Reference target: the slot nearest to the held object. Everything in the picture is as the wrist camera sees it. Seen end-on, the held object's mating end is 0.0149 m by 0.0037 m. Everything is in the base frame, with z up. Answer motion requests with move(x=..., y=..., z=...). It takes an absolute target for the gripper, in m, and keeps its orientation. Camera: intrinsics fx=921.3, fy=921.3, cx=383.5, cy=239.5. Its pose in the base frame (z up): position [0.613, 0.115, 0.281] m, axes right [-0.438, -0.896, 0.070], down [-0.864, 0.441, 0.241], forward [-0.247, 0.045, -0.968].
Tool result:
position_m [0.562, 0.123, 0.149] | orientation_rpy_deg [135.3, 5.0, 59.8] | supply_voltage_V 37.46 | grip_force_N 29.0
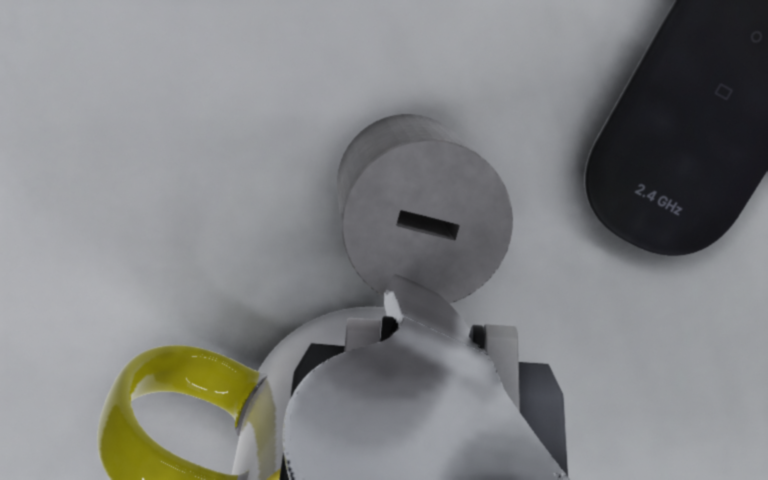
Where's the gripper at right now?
[0.562, 0.123, 0.149]
